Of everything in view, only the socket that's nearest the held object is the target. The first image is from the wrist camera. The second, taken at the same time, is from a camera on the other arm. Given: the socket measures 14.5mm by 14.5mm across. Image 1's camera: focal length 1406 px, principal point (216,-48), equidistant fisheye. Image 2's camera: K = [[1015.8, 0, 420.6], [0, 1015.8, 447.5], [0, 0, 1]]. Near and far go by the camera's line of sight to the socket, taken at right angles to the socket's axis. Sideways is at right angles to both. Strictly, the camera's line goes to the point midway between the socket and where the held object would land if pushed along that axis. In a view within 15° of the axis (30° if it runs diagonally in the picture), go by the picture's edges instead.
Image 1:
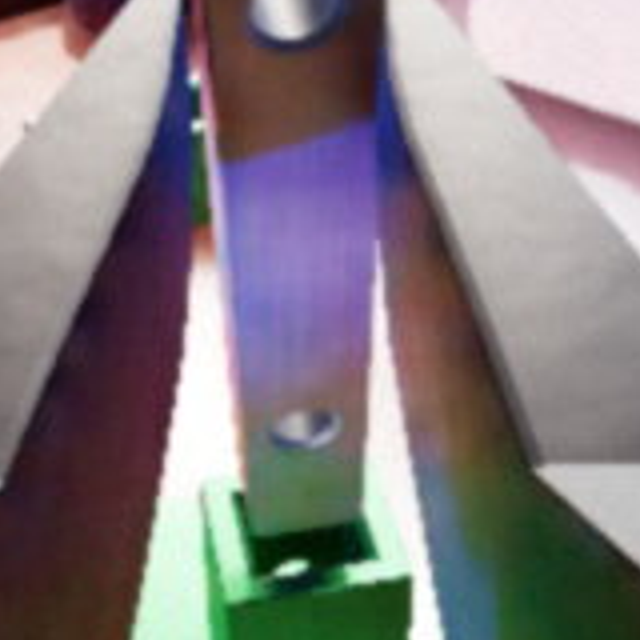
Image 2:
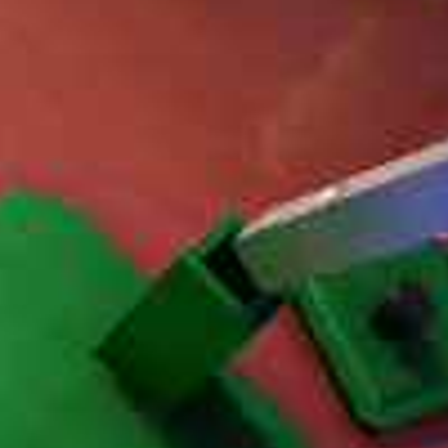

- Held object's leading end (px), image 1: (297,488)
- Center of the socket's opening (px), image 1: (302,525)
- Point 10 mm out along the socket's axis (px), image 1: (302,470)
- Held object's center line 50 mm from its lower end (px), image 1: (291,254)
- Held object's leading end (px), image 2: (258,254)
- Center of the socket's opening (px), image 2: (244,269)
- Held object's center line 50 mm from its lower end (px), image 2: (436,191)
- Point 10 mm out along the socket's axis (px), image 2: (267,246)
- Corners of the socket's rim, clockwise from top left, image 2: (201,260), (235,229), (283,278), (252,310)
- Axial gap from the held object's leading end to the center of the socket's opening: 7.0 mm
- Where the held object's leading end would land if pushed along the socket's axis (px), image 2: (242,271)
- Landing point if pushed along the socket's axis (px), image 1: (298,526)
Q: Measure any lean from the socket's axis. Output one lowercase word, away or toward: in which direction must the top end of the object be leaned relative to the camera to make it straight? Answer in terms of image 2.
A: away
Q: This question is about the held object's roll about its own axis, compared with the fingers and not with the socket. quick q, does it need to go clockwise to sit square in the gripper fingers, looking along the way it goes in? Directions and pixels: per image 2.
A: yes
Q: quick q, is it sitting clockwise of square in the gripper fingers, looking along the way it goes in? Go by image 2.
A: no
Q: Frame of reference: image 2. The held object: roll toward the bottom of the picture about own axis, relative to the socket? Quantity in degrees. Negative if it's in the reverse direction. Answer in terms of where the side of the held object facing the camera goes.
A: -2
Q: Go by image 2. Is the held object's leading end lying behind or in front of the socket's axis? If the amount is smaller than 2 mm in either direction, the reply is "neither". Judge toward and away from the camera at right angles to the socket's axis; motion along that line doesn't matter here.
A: neither
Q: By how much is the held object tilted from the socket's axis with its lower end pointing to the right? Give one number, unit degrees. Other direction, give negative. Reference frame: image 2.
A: -18
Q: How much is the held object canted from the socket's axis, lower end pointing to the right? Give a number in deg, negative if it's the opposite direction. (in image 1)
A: 0
